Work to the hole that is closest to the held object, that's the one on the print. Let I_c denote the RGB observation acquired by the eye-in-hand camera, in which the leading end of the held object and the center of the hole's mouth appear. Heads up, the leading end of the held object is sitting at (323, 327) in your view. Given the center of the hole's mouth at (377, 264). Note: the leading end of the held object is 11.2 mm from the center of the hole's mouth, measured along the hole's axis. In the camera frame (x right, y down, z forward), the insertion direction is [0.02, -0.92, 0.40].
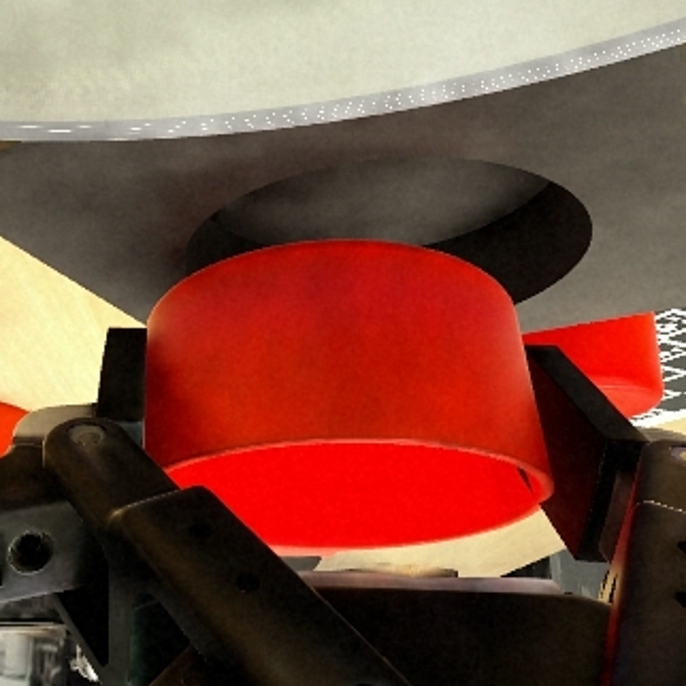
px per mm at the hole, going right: 5.2

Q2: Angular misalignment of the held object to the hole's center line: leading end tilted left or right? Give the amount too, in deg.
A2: 0°
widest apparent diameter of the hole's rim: 410 px
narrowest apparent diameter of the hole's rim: 174 px
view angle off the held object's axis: 64°

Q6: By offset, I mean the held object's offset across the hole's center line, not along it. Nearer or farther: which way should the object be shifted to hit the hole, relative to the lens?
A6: Nearer

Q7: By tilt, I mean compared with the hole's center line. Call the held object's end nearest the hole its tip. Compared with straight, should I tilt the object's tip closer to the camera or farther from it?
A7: Closer to the camera.
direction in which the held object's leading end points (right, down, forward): [0.03, -0.88, 0.47]
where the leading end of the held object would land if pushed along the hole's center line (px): (320, 275)
